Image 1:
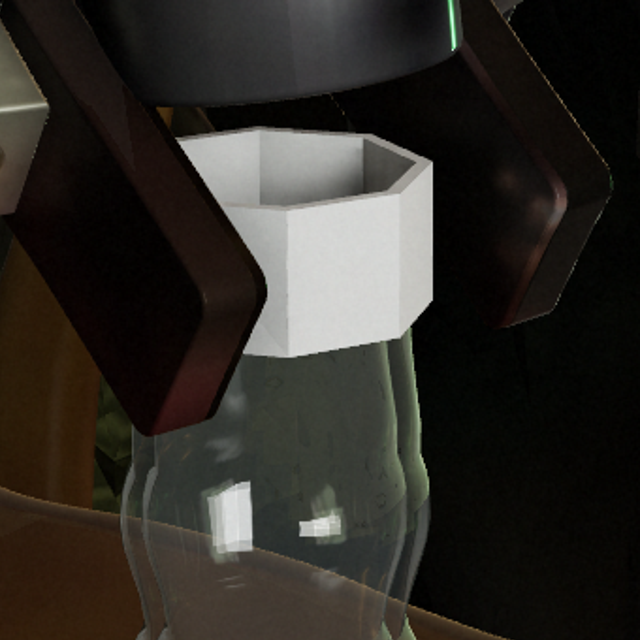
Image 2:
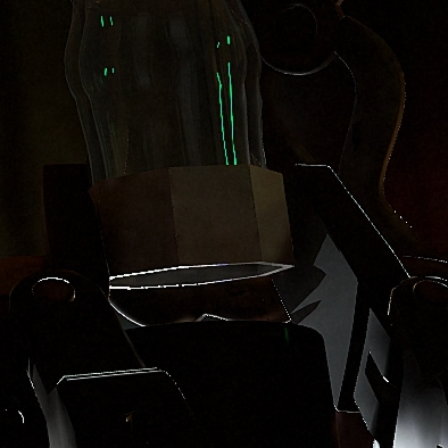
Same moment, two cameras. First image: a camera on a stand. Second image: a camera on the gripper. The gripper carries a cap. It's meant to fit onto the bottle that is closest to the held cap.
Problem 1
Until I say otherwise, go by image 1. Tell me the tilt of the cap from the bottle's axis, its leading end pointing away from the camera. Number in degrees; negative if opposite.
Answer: -4
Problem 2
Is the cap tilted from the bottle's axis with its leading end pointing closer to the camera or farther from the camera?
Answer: Closer
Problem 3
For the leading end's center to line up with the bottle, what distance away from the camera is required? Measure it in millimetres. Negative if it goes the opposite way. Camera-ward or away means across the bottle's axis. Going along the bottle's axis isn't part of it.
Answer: 0.3
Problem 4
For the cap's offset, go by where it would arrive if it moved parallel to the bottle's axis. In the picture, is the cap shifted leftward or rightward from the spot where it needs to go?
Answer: It's shifted rightward.
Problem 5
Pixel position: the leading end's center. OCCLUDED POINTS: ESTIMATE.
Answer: (277, 69)
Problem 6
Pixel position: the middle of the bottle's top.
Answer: (271, 166)
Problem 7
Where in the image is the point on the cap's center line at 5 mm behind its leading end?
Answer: (271, 16)
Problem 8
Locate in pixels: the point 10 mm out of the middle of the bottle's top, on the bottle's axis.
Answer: (270, 62)
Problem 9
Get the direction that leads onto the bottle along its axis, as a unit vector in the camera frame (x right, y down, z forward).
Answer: [0.00, 0.95, 0.32]
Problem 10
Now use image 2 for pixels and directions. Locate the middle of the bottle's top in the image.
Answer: (190, 276)
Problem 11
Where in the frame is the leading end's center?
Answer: (200, 340)
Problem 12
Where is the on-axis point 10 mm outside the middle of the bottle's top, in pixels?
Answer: (198, 345)
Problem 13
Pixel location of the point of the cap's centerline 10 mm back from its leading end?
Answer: (206, 411)
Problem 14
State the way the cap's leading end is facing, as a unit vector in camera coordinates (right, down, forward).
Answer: [-0.02, -0.93, 0.37]
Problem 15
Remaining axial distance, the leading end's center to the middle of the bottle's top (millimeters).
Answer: 9.4 mm
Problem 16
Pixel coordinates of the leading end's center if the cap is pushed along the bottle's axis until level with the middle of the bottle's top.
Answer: (192, 276)
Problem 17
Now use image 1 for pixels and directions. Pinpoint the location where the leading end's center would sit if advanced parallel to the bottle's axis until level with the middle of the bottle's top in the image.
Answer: (278, 167)
